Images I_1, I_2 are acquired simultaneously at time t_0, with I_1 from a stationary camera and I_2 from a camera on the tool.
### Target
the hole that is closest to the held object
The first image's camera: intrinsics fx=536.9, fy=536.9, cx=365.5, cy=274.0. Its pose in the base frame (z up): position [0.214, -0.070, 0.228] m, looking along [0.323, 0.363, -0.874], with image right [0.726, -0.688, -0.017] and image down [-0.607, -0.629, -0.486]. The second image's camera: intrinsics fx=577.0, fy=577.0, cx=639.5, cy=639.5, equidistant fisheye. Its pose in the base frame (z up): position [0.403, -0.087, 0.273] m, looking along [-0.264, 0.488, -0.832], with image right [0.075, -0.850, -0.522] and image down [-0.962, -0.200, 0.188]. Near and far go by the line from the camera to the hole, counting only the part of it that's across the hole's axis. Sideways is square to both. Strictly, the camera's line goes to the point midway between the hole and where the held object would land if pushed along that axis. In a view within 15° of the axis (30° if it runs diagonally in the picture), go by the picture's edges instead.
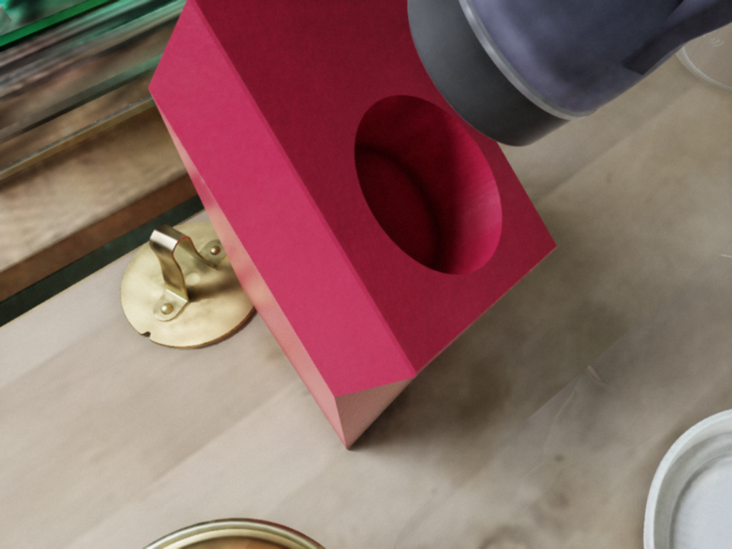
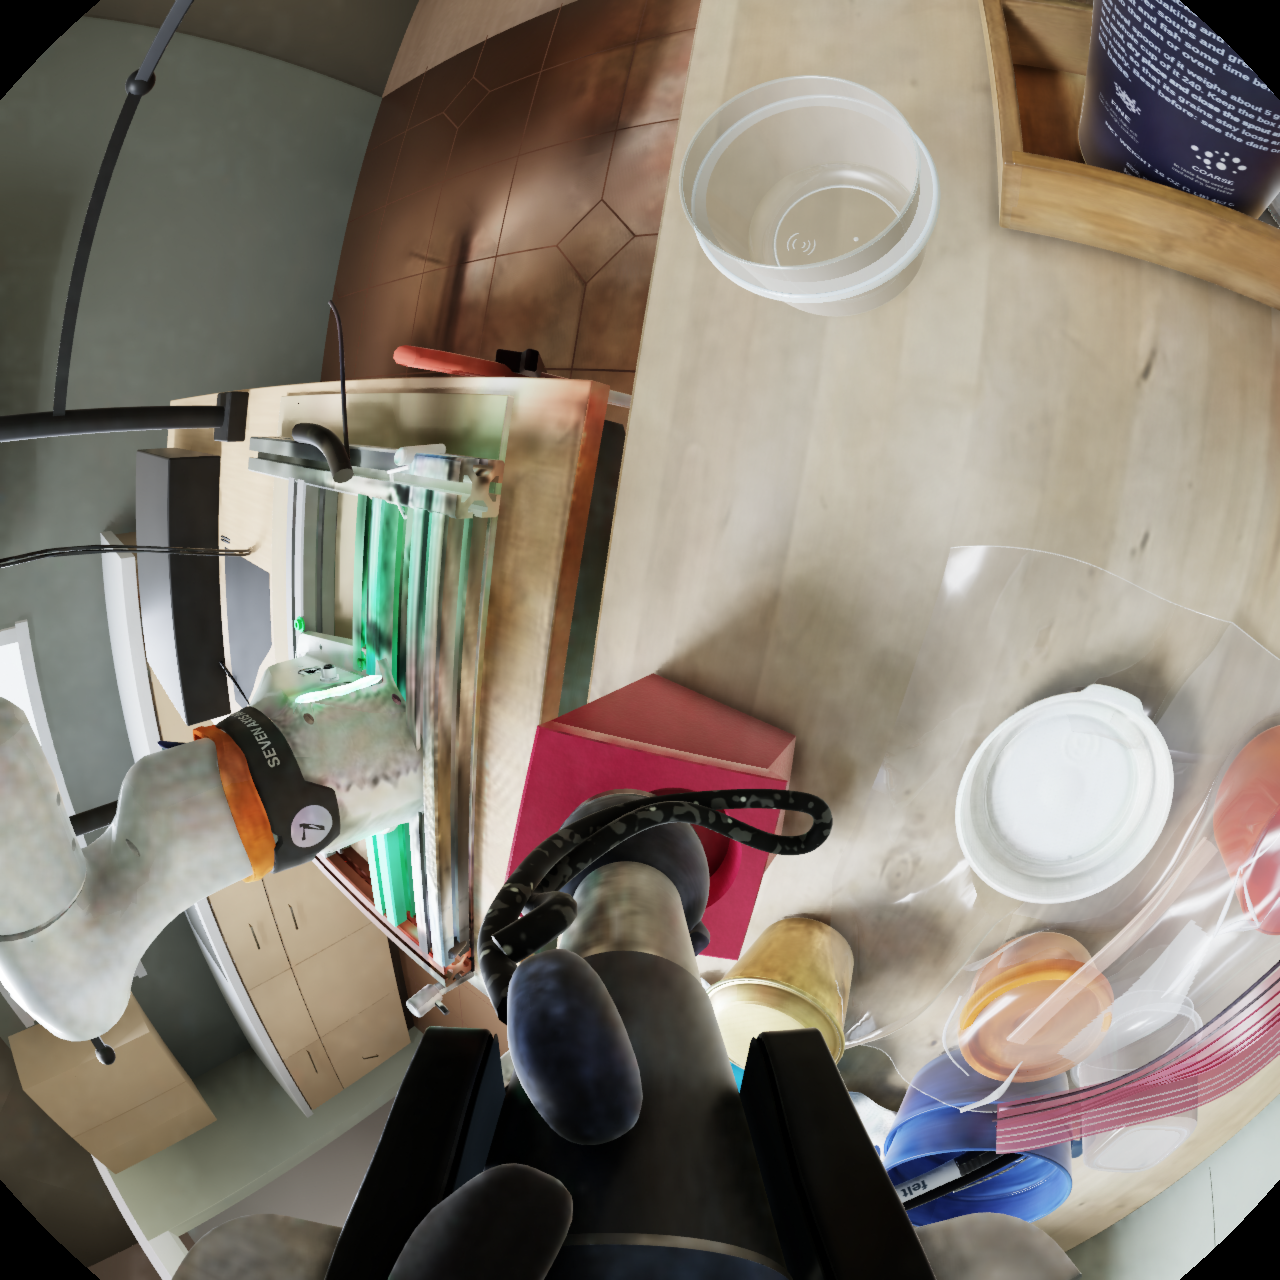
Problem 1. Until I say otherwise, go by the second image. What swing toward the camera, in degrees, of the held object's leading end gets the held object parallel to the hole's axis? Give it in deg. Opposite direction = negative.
0
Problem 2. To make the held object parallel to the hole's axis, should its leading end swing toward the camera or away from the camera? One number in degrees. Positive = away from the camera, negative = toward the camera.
0
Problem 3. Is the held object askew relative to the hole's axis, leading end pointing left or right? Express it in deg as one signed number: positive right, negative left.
-1
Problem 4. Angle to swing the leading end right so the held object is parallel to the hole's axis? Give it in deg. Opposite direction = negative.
1
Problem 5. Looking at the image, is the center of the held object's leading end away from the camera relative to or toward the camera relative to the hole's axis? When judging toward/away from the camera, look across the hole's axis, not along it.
Toward
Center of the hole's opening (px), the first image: (435, 181)
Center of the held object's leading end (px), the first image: (482, 57)
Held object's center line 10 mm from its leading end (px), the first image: (519, 27)
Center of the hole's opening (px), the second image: (673, 854)
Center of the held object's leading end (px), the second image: (627, 856)
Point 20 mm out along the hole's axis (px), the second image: (678, 871)
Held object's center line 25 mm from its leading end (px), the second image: (627, 882)
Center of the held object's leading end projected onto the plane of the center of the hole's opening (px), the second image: (628, 835)
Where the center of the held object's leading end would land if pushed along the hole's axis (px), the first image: (408, 119)
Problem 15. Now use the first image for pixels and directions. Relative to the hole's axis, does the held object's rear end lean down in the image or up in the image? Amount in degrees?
Down, 1°
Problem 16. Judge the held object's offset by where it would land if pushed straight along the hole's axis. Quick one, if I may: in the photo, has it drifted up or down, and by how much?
Up, 16 mm
